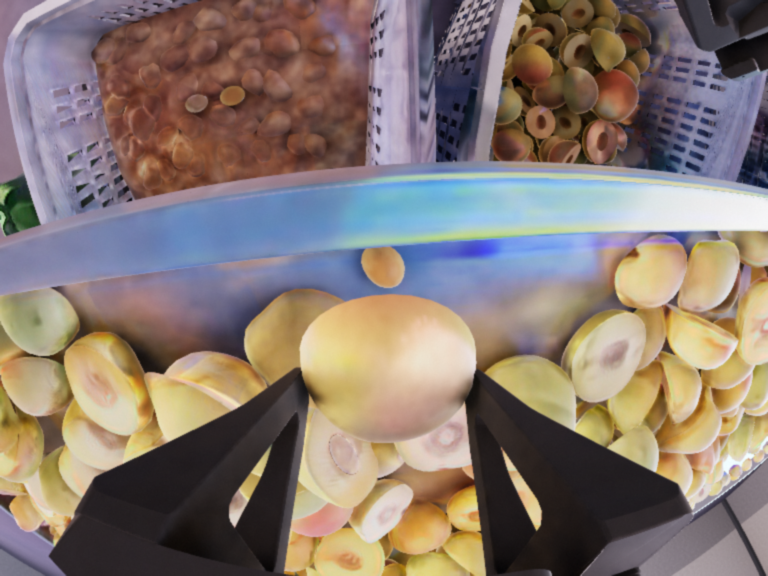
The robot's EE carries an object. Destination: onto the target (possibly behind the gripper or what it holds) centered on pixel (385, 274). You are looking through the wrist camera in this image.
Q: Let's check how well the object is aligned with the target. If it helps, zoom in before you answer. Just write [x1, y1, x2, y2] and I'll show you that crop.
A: [220, 210, 490, 480]
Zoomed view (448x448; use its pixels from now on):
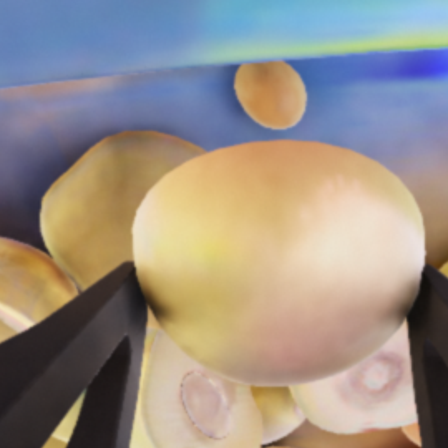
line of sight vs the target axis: 31°
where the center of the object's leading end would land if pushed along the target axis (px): [254, 107]
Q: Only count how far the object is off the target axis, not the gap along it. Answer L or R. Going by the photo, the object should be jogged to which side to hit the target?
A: R
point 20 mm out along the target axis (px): [284, 149]
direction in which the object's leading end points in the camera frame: [0.01, -0.64, 0.77]
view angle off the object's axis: 51°
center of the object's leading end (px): [280, 249]
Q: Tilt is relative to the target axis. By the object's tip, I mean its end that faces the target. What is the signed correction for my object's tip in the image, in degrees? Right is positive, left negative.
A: -8°
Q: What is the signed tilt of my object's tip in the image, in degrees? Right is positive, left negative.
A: 8°
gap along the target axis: 53.3 mm
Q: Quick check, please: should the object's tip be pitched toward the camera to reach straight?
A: No
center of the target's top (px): [274, 106]
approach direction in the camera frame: [-0.12, -0.53, 0.84]
